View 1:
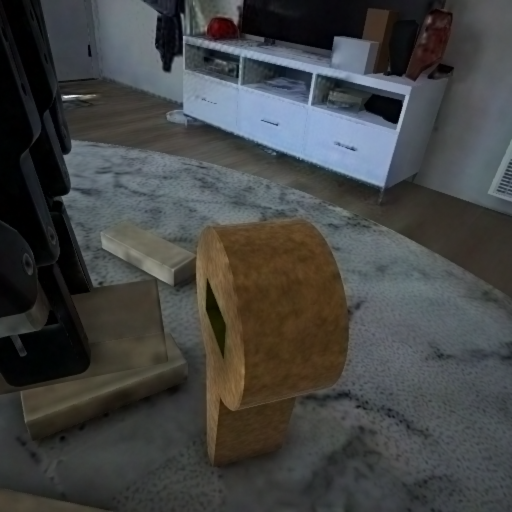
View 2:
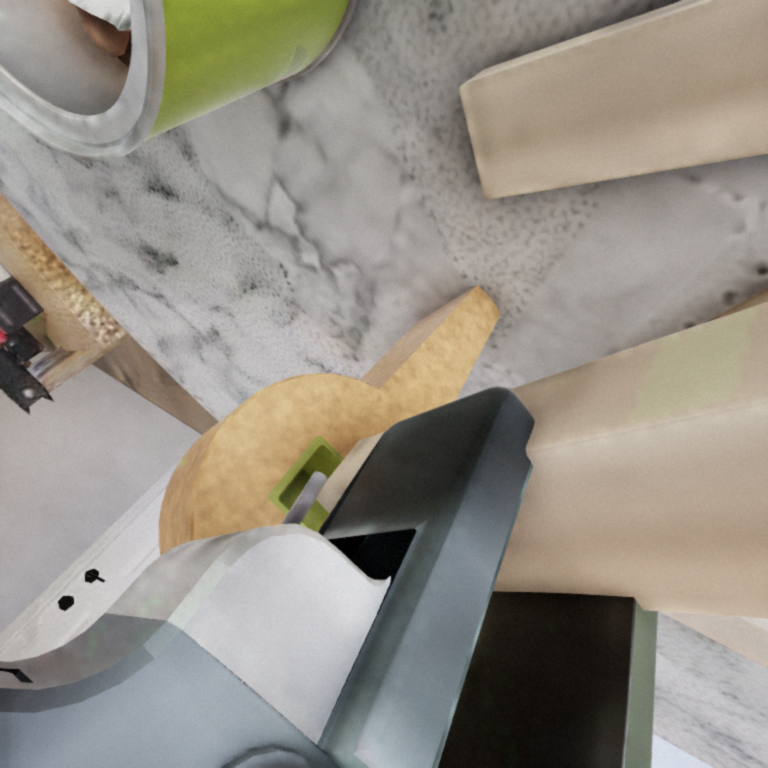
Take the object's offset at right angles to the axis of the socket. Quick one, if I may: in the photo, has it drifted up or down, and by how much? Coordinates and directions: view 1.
Up, 2 mm
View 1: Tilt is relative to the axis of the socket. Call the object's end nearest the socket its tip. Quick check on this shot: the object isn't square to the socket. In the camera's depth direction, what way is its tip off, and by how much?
Toward the camera, 5°
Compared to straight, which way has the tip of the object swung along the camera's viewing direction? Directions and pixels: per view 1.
Toward the camera
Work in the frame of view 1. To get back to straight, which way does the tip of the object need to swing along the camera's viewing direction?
Away from the camera
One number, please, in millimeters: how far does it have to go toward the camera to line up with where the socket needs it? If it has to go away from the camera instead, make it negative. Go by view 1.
-2 mm
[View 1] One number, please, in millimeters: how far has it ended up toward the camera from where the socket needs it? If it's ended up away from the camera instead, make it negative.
+2 mm
